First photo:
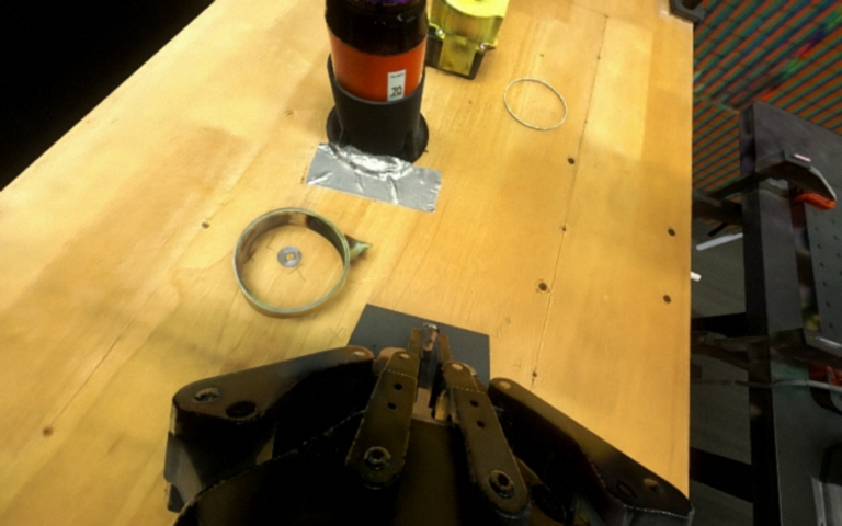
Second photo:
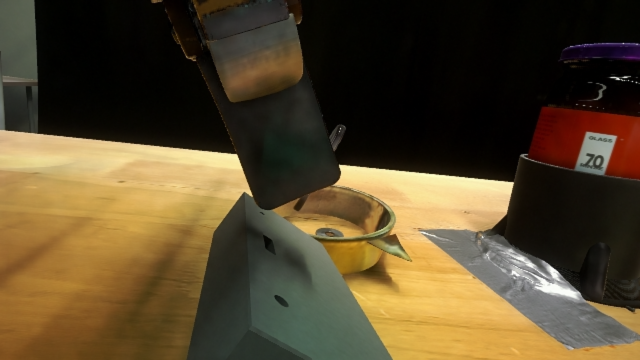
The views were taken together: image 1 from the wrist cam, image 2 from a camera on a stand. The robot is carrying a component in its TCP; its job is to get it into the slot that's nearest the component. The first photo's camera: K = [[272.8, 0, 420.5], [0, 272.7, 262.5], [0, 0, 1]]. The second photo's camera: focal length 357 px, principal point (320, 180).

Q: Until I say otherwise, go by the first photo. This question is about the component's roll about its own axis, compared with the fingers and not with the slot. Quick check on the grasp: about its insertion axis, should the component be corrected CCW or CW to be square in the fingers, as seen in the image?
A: CCW
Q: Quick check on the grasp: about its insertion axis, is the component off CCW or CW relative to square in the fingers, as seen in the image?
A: CW
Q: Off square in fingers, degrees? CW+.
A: +10.1°
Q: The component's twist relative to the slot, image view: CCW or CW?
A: CW
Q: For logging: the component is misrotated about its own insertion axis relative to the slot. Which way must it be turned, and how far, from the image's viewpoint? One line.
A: counterclockwise 7.5 degrees
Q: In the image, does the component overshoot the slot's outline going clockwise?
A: Yes.
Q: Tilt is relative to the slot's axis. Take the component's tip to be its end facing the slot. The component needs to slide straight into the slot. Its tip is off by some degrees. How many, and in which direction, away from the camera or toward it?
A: 7.5 degrees, away from the camera.
